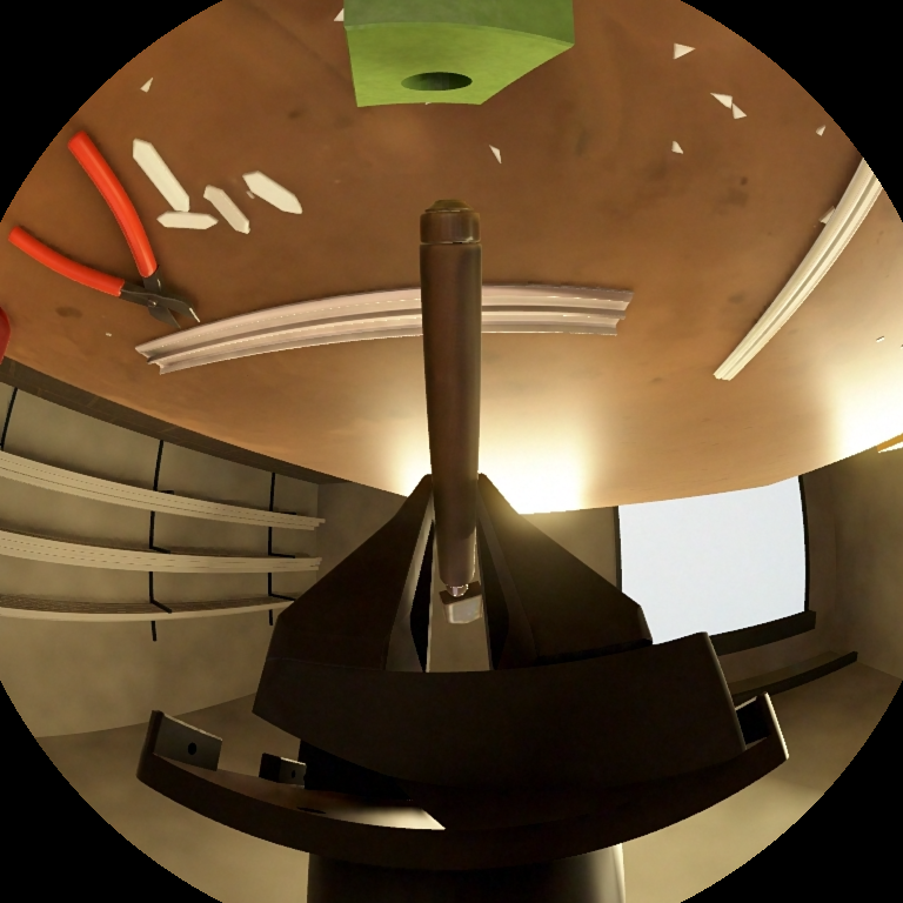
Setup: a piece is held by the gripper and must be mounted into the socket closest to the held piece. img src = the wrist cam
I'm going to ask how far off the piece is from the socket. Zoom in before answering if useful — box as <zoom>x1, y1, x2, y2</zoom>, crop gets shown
<zoom>170, 0, 660, 490</zoom>
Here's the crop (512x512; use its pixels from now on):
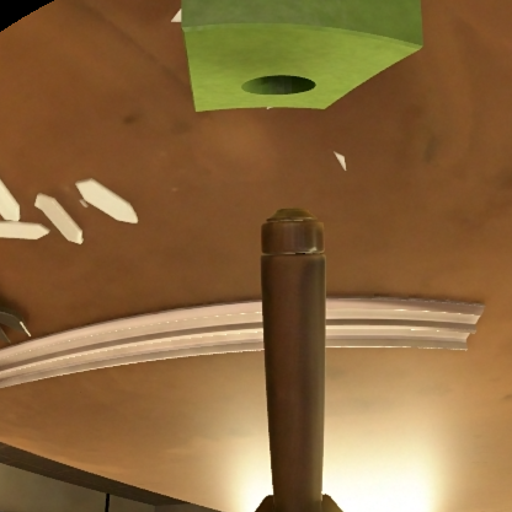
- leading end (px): (291, 209)
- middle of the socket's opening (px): (278, 85)
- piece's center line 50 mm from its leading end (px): (296, 415)
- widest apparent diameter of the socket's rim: 75 px
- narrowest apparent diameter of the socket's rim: 20 px
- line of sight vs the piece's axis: 85°
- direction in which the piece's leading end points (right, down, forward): [-0.02, -0.81, -0.58]
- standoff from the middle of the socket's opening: 30.4 mm
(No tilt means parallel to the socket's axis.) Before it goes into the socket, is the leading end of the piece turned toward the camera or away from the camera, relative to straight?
away
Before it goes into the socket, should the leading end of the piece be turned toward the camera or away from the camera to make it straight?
toward
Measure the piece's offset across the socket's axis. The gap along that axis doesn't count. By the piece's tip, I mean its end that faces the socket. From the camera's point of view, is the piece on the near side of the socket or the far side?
The near side.
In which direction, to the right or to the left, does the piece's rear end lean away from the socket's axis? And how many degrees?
0°
